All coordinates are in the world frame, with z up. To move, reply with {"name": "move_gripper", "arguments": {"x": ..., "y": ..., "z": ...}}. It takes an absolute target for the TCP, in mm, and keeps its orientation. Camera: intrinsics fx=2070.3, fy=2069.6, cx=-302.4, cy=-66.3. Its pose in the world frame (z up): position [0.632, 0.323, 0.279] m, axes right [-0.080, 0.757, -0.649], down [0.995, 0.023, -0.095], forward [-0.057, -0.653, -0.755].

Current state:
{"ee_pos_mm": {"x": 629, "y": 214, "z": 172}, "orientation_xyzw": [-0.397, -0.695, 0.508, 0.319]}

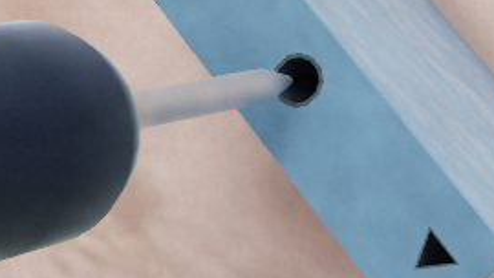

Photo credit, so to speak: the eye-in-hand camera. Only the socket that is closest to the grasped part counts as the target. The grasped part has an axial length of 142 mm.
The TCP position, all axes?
{"x": 629, "y": 214, "z": 172}

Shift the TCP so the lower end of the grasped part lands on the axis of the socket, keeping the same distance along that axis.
{"name": "move_gripper", "arguments": {"x": 629, "y": 214, "z": 172}}

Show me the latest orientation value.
[-0.397, -0.695, 0.508, 0.319]
